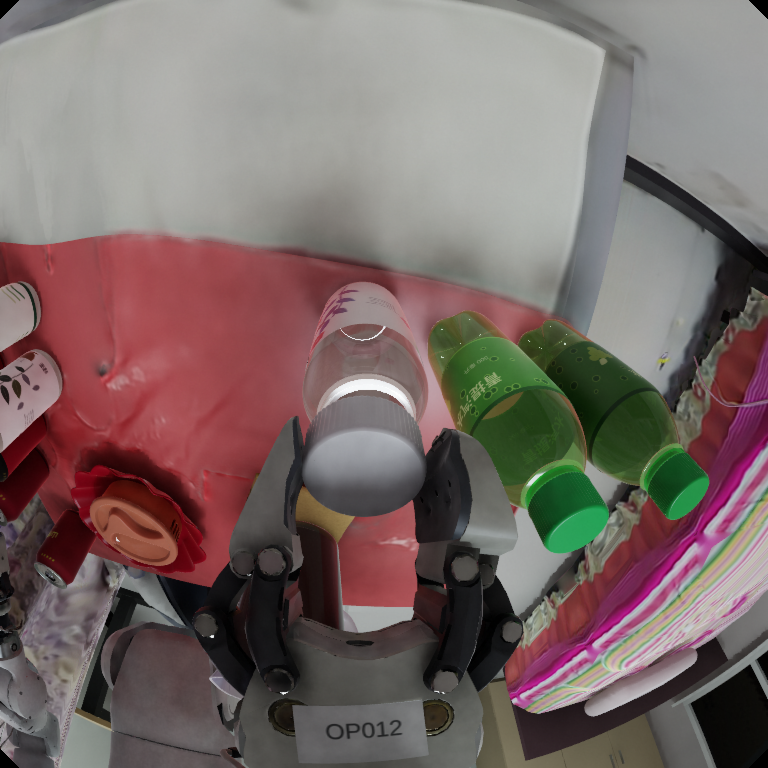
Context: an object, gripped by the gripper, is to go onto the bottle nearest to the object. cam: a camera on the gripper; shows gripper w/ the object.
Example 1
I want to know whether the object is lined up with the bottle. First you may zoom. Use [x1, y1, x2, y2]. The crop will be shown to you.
[240, 280, 450, 490]
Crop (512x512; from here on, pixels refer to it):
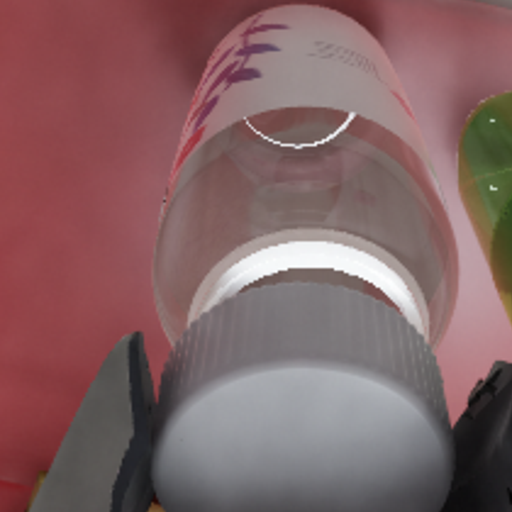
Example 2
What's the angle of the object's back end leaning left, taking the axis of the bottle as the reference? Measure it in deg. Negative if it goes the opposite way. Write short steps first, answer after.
Leading end at (301, 402)
10 mm back along its center line: (301, 446)
If it were straight, that would be at (303, 444)
The difference has a component of 1.1 px left
At about 7.14 px/mm, that's 1.1 / 7.14 = 0.2 mm
Its back end leans asin(0.2 / 10) = 1° that way, so its leading end points right
Answer: 1
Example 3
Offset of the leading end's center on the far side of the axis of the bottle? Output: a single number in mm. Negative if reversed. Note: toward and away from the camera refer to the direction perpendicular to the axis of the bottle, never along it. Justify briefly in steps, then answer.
Leading end at (301, 402), bottle at (309, 358)
Gap along the axis ≈ 21.7 mm
Pushed straight on, it lands at (299, 324)
Its miss has a component of 34.1 px closer to the camera
Scale that way ≈ 4.87 px/mm
Offset = 34.1 / 4.87 = 7.0 mm
Answer: -7.0
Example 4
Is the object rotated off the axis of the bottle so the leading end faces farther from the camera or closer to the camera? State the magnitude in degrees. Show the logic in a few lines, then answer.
If it were straight, the object would be seen about 37° from end-on
It's seen about 38° from end-on
Its back end leans 38 - 37 = 1° farther from the camera, so its leading end points closer to the camera
Answer: 1° closer
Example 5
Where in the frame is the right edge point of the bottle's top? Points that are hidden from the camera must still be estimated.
(429, 353)
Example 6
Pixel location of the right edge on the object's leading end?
(443, 397)
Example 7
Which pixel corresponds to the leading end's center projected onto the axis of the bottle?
(313, 437)
